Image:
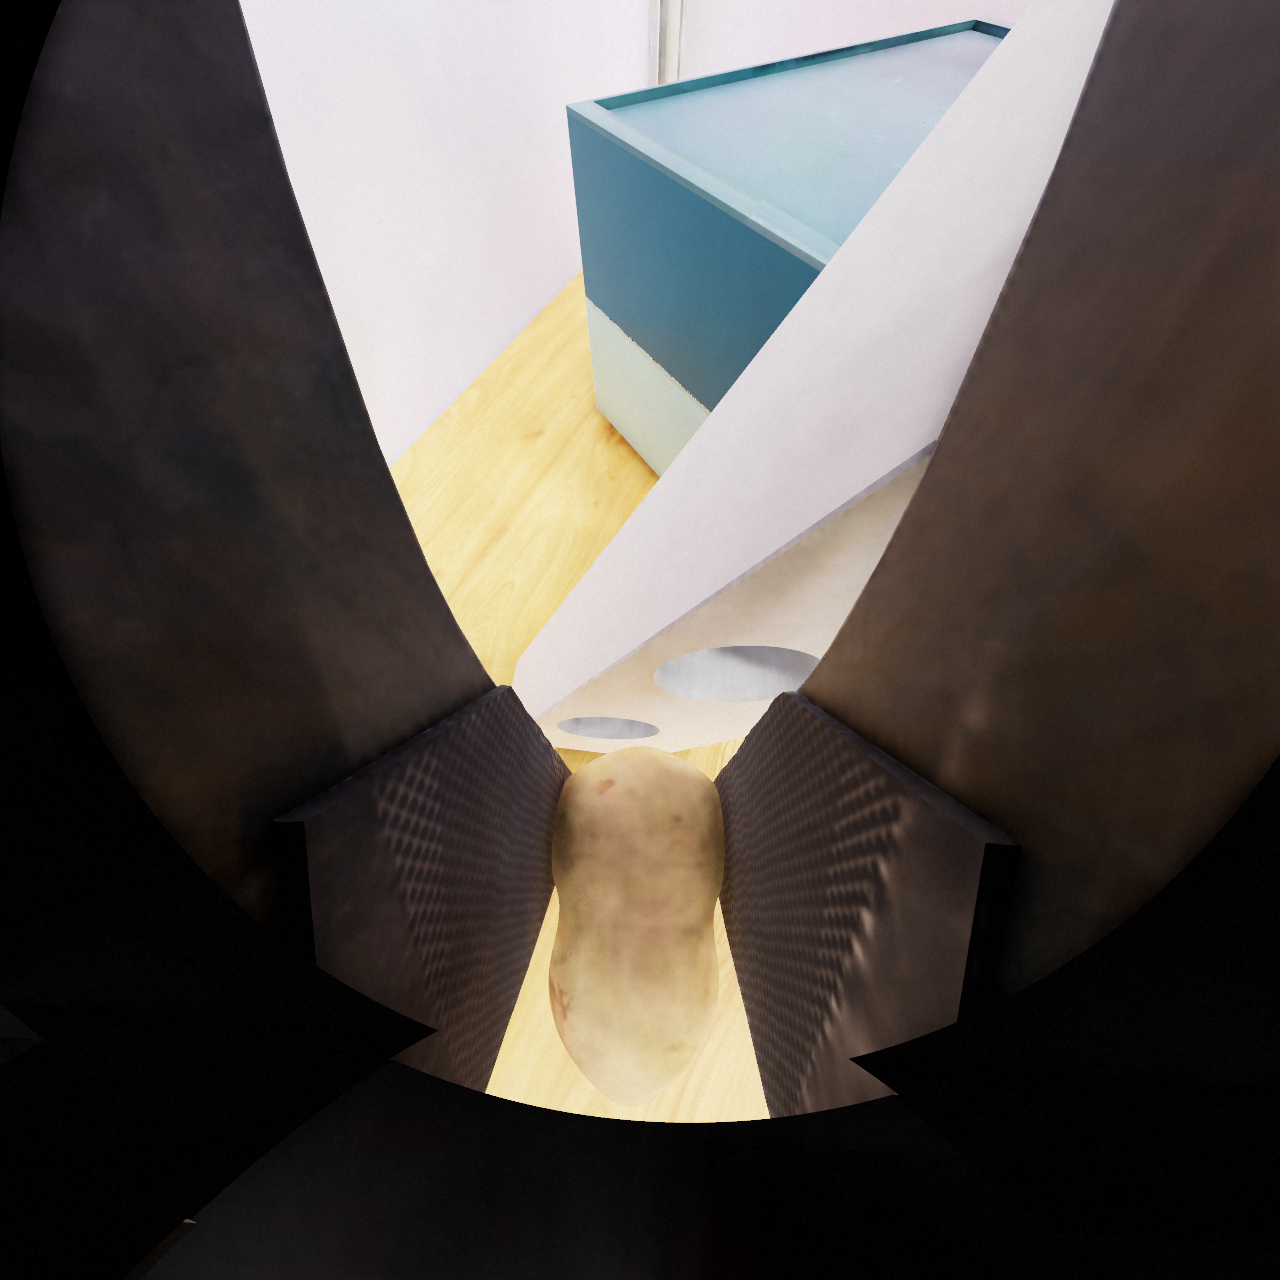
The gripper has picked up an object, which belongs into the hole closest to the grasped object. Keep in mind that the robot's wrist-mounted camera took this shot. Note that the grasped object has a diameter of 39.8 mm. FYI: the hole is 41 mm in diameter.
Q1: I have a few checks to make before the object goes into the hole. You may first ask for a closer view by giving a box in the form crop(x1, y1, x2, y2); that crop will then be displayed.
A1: crop(350, 450, 1130, 1230)
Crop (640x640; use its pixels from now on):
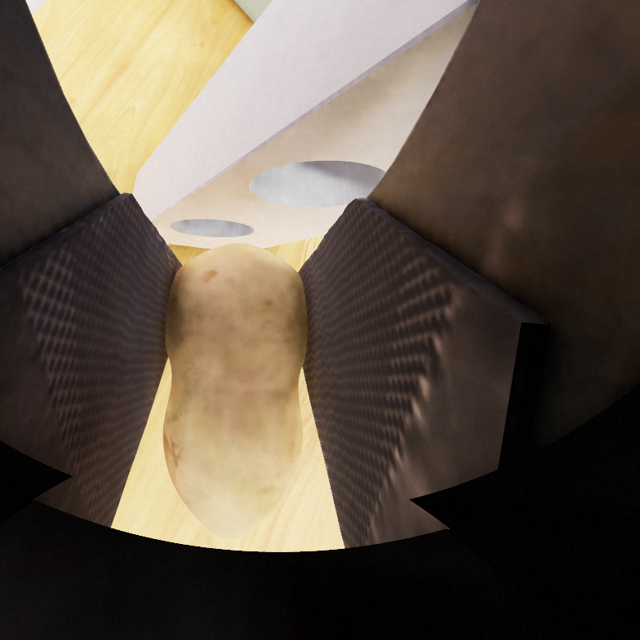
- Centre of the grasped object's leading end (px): [240, 243]
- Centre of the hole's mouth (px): [317, 188]
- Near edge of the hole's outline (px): [325, 160]
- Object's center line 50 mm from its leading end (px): [231, 474]
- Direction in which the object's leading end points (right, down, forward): [0.04, -0.91, 0.42]
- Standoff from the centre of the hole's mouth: 17 mm
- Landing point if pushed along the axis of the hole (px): [242, 187]
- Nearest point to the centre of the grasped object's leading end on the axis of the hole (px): [321, 245]
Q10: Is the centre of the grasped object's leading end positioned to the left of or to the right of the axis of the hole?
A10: Left
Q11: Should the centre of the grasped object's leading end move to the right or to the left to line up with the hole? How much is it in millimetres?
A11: Right, 23 mm
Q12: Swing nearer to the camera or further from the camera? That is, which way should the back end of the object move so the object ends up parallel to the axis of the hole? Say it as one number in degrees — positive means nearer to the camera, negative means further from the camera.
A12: 0
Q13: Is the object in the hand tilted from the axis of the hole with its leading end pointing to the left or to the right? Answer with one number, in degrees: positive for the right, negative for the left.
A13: 0
